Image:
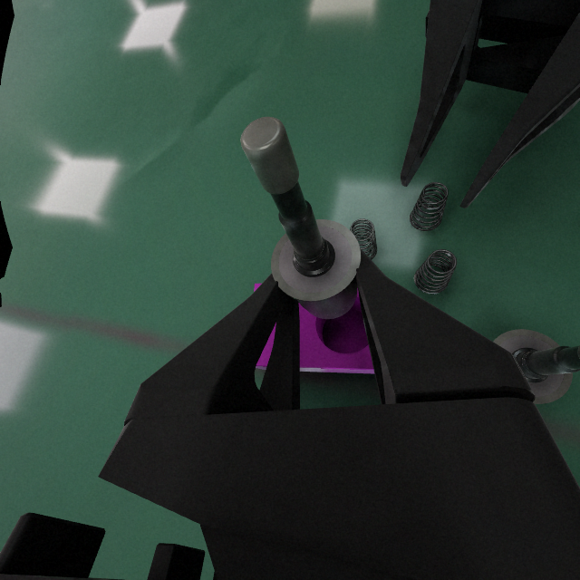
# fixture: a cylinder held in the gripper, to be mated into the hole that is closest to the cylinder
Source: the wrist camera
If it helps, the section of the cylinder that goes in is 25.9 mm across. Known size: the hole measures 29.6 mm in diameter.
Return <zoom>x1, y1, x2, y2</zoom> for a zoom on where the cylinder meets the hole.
<zoom>130, 100, 440, 410</zoom>
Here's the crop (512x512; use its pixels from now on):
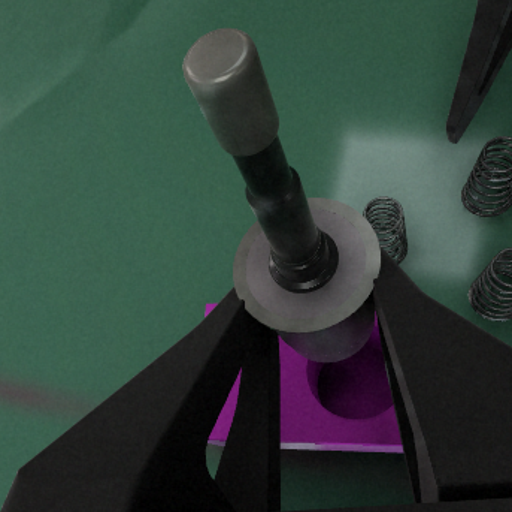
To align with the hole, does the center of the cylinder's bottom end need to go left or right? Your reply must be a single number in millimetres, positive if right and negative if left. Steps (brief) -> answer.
Lower end at x=327, y=318, hole at x=355, y=369
Gap along the axis ≈ 24.7 mm
Pushed straight in, it lands at x=335, y=342
Its miss has a component of 18.1 px left
Scale that way ≈ 3.31 px/mm
Offset = 18.1 / 3.31 = 5.5 mm
Answer: 5.5
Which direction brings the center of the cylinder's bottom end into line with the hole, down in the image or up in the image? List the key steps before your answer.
Lower end at x=327, y=318, hole at x=355, y=369
Gap along the axis ≈ 24.7 mm
Pushed straight in, it lands at x=335, y=342
Its miss has a component of 27.9 px up in the image
Scale that way ≈ 3.2 px/mm
Offset = 27.9 / 3.2 = 8.7 mm
Answer: down
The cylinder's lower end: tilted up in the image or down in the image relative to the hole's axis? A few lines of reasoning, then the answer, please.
Lower end at x=327, y=318
50 mm back along its center line: x=284, y=215
If it were straight, that would be at x=297, y=227
The difference has a component of 14.3 px up in the image
At about 5.2 px/mm, that's 14.3 / 5.2 = 2.8 mm
Its tail end leans asin(2.8 / 50) = 3° that way, so its lower end points down in the image
Answer: down
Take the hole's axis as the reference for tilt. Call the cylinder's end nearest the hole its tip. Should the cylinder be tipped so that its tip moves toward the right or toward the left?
Its tip should move toward the left.
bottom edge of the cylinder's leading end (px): x=329, y=363
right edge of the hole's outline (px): x=406, y=367
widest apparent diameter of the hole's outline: 100 px
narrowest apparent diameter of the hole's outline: 97 px
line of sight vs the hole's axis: 12°
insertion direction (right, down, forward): [0.22, 0.31, 0.92]
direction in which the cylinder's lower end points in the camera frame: [0.26, 0.36, 0.89]
